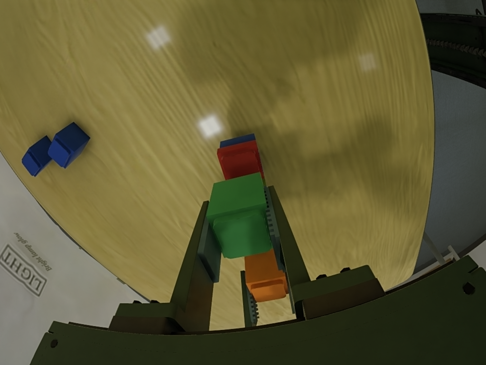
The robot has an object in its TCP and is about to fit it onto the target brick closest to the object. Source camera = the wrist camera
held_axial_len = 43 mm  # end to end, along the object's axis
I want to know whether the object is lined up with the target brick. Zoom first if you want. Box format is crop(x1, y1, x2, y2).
crop(180, 150, 330, 300)
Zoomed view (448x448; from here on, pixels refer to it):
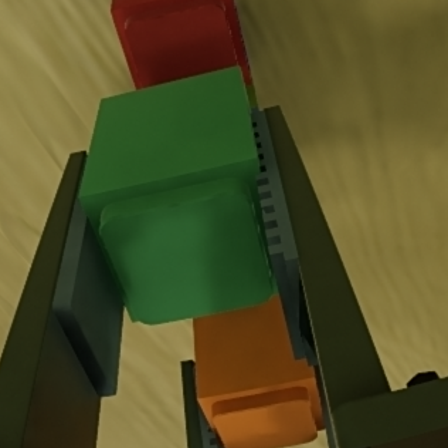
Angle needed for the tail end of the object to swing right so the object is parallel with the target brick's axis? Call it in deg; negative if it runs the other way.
1
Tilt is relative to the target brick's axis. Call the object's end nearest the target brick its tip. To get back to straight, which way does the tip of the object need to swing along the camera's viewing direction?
Toward the camera
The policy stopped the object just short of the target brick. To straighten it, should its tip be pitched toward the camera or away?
Its tip should be pitched toward the camera.
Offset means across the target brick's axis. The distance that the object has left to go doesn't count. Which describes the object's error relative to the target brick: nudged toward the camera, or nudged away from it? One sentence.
It's nudged away from the camera.
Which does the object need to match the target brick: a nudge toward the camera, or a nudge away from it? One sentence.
It needs a nudge toward the camera.
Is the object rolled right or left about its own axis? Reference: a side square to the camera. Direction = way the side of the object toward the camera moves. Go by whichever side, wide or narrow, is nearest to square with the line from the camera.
left
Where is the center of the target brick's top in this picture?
(183, 58)
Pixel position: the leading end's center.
(187, 142)
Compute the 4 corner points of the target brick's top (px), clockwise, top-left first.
(120, 25), (223, 1), (243, 88), (147, 109)
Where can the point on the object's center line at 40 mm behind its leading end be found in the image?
(189, 253)
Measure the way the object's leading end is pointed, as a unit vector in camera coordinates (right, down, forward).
[-0.01, -0.44, 0.90]
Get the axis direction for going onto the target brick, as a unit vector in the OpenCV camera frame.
[-0.04, -0.55, 0.83]
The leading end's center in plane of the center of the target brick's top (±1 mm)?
no
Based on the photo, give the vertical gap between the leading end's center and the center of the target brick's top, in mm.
30.3 mm
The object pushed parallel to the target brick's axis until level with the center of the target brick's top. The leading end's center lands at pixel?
(183, 73)
